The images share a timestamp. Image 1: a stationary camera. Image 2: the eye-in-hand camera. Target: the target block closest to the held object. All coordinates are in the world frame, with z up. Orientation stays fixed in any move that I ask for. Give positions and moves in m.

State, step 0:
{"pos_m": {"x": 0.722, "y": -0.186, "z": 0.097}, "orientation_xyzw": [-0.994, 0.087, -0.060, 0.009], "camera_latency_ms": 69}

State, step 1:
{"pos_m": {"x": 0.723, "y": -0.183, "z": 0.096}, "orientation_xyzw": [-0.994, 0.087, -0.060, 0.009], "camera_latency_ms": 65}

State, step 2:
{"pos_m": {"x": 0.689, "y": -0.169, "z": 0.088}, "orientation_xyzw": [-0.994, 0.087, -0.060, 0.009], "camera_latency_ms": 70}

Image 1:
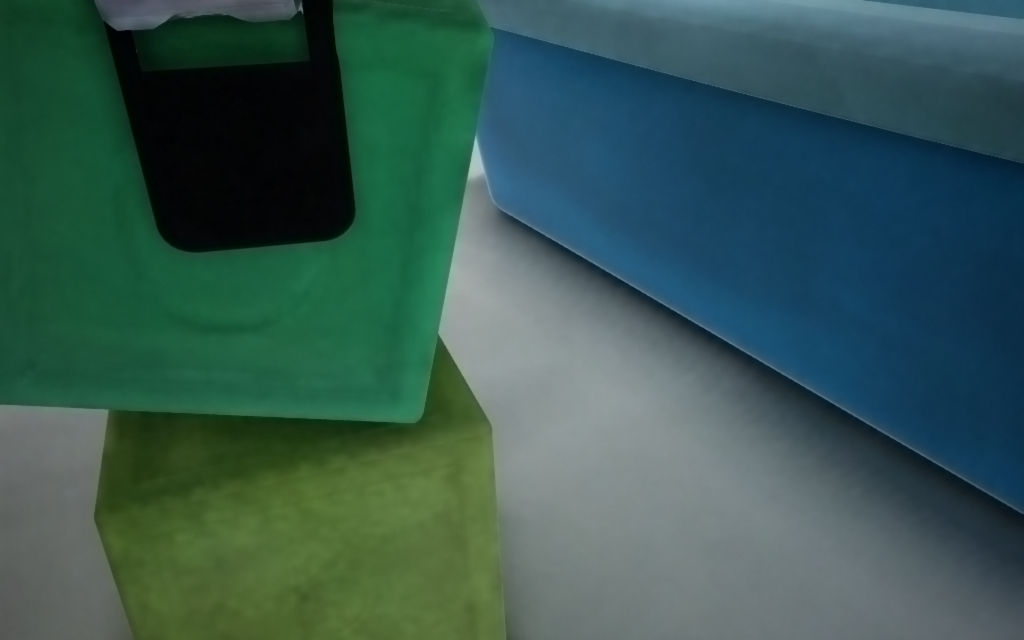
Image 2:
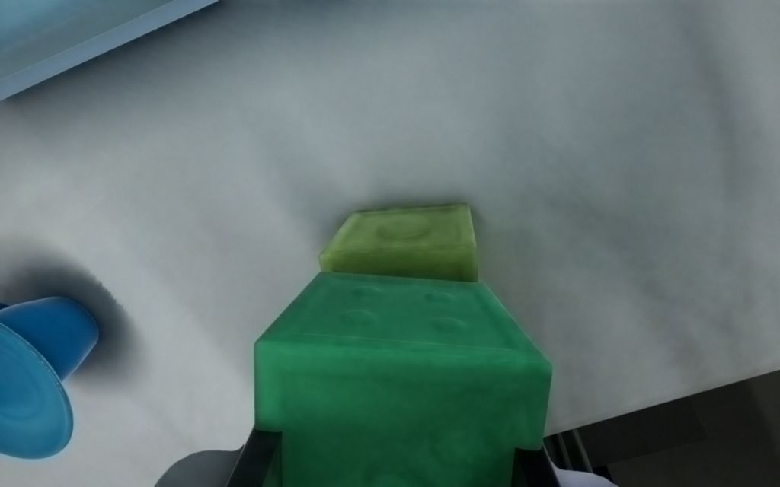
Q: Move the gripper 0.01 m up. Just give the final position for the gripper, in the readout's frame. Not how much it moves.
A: {"x": 0.689, "y": -0.169, "z": 0.098}

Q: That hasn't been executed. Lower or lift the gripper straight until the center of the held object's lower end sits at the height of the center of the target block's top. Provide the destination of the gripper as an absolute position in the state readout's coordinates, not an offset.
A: {"x": 0.689, "y": -0.169, "z": 0.076}
